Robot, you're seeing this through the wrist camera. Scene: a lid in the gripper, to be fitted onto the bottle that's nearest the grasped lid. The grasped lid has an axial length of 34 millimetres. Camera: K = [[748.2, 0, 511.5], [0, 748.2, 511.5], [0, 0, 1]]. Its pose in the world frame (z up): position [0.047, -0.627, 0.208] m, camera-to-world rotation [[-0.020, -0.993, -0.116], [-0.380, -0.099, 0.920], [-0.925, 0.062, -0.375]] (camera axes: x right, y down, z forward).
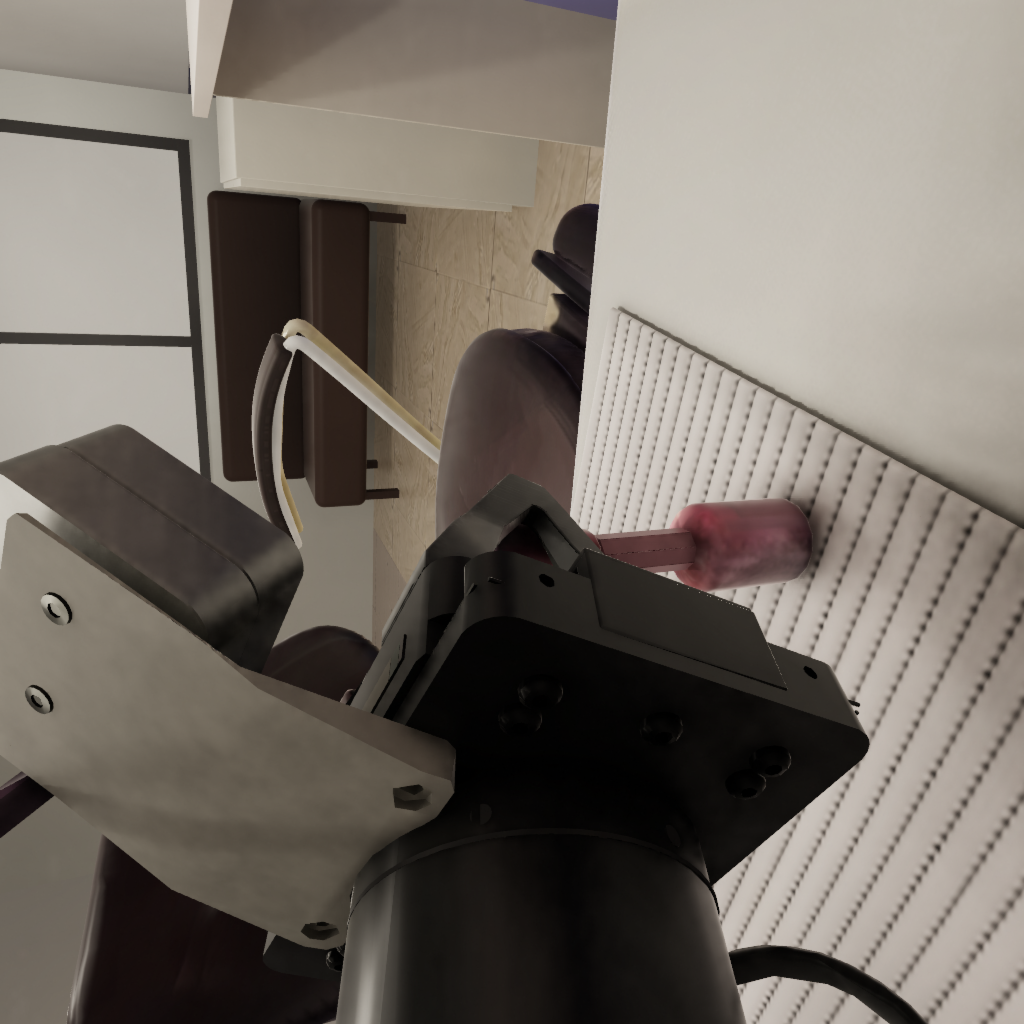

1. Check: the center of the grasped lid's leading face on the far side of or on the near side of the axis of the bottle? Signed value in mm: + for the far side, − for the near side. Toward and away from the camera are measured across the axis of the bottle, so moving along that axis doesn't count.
0

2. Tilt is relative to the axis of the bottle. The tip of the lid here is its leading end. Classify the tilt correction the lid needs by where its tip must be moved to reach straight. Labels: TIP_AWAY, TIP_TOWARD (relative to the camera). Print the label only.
TIP_TOWARD

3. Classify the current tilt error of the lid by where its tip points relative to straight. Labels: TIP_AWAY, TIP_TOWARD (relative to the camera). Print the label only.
TIP_AWAY

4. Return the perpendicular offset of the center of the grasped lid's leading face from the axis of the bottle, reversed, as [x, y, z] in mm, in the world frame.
[0.0, 0.2, 0.0]

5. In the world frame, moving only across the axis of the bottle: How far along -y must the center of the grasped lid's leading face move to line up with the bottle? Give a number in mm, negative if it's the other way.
0

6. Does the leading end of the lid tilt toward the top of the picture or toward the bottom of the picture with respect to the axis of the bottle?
Down

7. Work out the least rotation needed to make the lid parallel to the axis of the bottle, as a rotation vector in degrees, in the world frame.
[-10, -11, 0]

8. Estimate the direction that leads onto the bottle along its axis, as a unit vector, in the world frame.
[0.00, 0.00, -1.00]

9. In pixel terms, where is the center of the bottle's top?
(594, 557)

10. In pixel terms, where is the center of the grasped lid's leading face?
(584, 558)

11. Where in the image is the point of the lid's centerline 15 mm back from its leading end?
(540, 553)

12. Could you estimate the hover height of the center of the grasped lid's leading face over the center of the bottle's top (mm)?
3

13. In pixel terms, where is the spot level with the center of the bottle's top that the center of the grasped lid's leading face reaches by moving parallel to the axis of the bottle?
(594, 557)

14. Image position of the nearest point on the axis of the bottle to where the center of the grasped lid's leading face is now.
(583, 558)

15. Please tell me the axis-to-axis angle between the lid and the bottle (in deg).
15
